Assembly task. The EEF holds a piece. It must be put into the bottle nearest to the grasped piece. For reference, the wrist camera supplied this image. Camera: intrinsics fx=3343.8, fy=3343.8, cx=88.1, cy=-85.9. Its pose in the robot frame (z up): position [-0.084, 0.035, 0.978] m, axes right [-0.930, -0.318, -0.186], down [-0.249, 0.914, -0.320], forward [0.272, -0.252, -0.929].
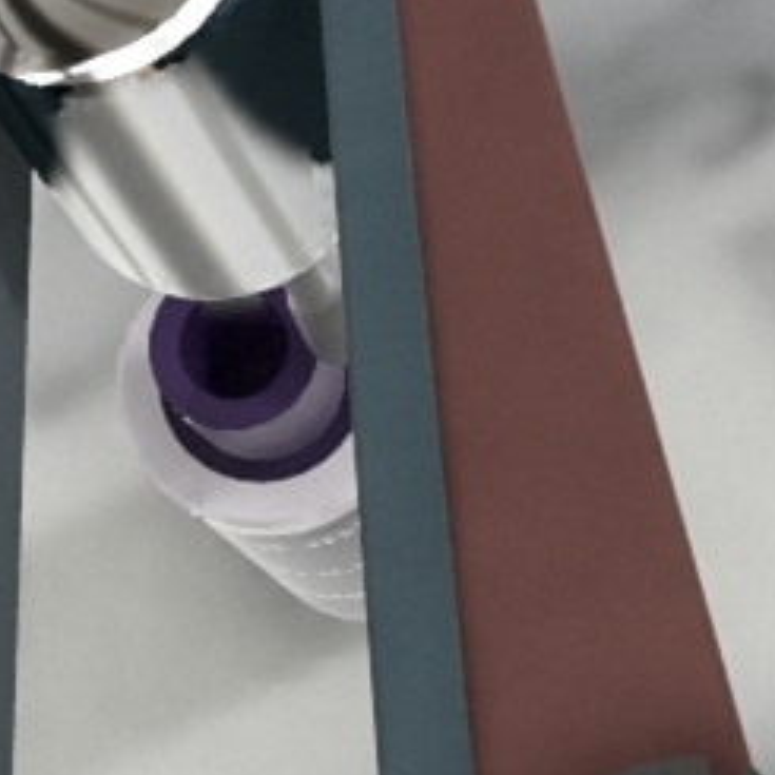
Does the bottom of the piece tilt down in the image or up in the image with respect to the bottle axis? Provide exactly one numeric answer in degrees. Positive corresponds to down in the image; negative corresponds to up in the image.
0
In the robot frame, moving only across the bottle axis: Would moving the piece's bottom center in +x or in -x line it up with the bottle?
+x
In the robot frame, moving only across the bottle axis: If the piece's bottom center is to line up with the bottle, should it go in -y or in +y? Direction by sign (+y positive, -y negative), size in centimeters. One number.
0.2
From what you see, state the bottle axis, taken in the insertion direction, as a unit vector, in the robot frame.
[0.00, 0.00, -1.00]
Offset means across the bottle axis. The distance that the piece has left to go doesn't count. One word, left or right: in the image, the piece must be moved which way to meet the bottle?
left
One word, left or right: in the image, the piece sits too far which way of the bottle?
right
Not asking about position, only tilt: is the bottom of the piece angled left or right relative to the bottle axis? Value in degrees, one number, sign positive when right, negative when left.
1
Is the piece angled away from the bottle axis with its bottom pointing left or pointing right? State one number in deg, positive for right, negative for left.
1
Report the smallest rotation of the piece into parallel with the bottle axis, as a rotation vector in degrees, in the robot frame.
[0, -1, 0]
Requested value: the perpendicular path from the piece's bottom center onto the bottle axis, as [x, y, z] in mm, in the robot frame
[6.4, 2.4, 0.0]
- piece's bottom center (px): (338, 335)
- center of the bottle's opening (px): (233, 344)
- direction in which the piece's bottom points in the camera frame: [0.20, 0.32, 0.93]
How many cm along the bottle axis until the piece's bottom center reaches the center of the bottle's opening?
Hard to tell from nearly end-on: roughly 0 to 2 cm. A look from the side would help.
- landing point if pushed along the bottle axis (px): (339, 337)
